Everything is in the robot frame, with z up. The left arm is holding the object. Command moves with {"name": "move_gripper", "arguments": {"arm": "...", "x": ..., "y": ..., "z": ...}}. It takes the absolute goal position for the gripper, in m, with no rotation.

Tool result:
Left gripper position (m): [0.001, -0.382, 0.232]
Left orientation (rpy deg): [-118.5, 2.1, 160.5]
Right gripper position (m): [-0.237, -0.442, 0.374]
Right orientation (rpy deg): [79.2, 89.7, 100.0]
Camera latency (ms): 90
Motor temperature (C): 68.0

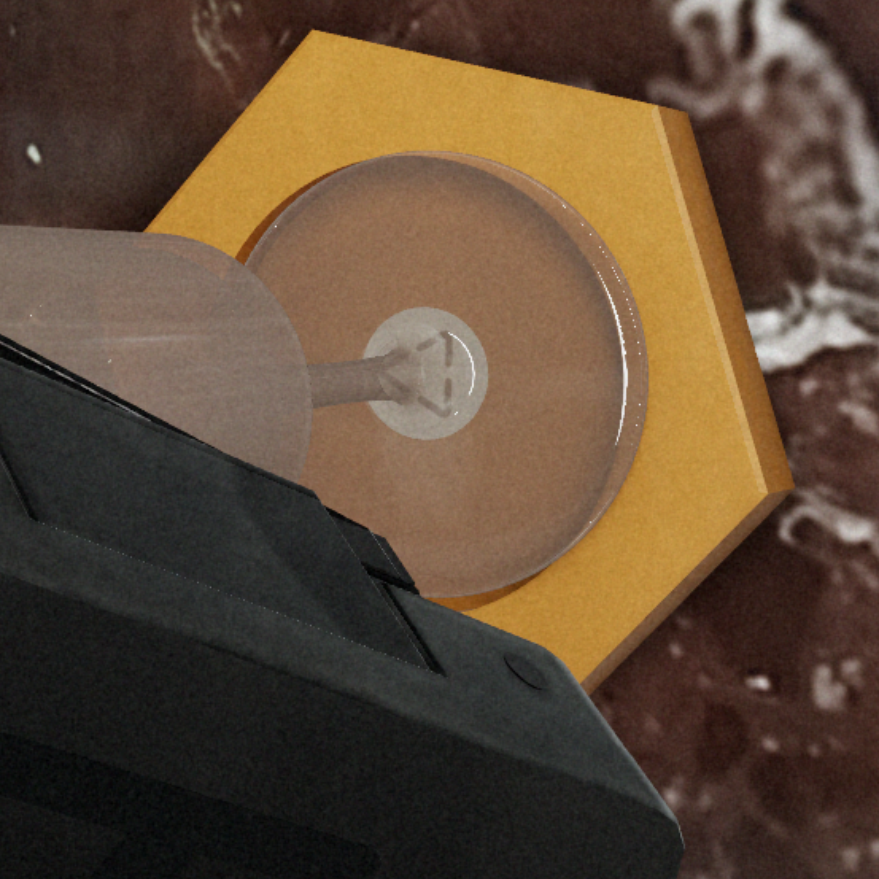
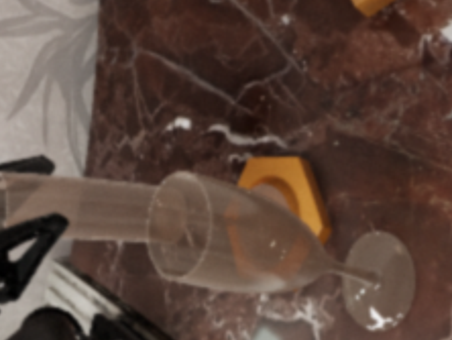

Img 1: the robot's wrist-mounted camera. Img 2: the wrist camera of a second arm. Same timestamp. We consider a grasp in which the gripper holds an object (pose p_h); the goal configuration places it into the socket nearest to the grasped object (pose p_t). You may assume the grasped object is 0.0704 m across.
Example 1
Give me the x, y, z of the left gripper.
[0.001, -0.382, 0.232]
